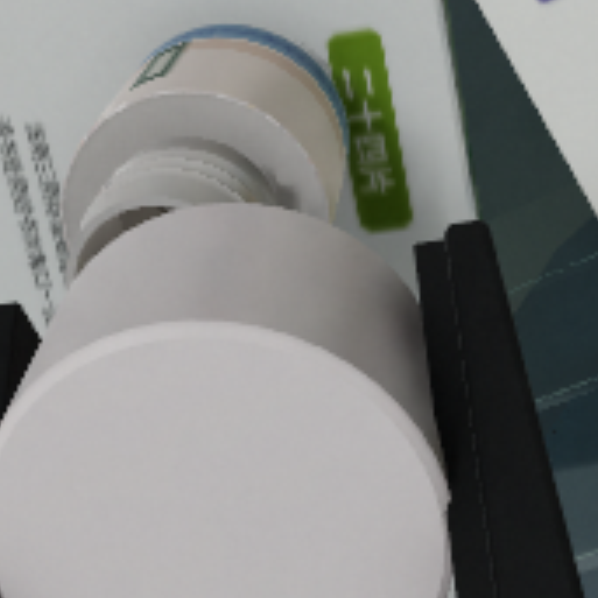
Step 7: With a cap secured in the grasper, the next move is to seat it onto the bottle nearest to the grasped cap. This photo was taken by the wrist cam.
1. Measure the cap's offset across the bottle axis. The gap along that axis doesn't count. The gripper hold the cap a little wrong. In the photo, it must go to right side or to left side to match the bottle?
Left side

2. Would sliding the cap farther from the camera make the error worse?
No

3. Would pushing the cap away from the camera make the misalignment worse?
No

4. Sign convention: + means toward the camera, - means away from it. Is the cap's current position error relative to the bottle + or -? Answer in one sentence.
The error is +.

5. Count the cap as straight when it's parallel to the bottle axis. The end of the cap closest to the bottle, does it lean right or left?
It leans left.
